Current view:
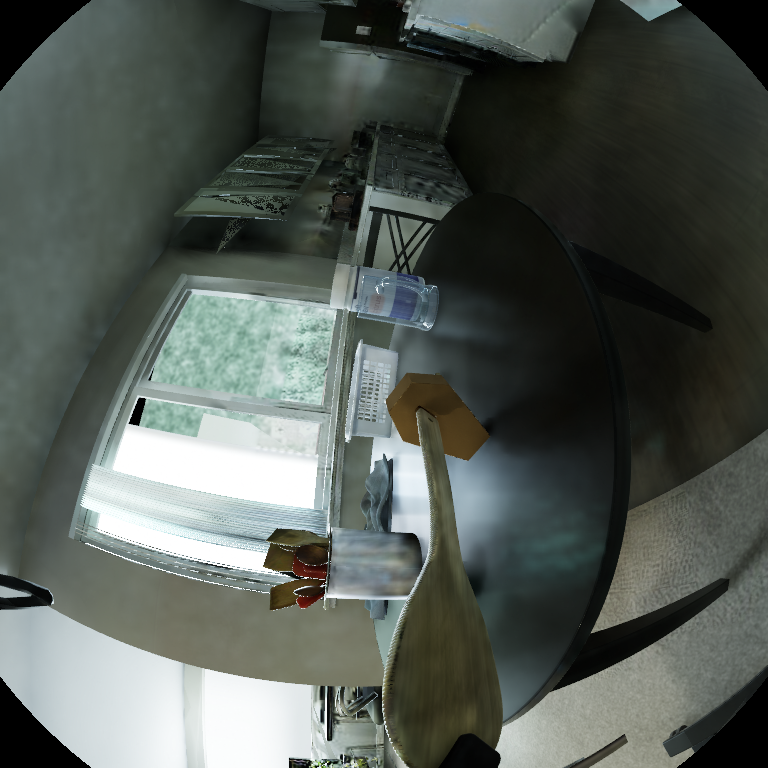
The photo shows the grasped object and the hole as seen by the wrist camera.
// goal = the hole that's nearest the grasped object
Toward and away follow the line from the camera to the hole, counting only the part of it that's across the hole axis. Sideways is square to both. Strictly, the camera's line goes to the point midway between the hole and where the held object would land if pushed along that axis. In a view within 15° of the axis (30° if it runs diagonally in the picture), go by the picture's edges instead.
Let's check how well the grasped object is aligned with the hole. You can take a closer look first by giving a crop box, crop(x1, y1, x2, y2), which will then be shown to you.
crop(380, 380, 480, 480)
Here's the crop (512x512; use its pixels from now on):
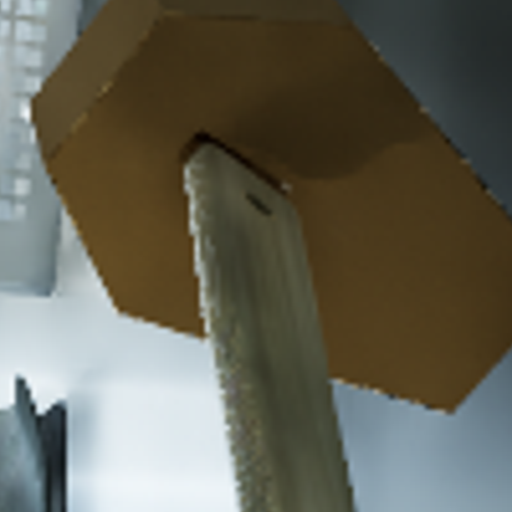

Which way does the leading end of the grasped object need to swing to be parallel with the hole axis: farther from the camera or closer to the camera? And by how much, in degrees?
8° closer

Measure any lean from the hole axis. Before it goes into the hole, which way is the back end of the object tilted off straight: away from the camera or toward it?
The back end is tilted 8° toward the camera.

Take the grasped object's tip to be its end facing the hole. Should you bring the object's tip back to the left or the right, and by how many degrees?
The left, 8°

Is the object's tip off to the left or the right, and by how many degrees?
The right, 8°

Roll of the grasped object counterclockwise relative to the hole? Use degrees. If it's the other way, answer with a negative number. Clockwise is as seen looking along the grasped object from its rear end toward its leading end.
-2
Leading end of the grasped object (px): (241, 184)
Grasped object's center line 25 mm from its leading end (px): (247, 238)
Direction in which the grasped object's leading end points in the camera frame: [0.07, -0.31, 0.95]
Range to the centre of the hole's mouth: 34.7 cm
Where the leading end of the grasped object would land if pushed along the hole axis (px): (232, 166)
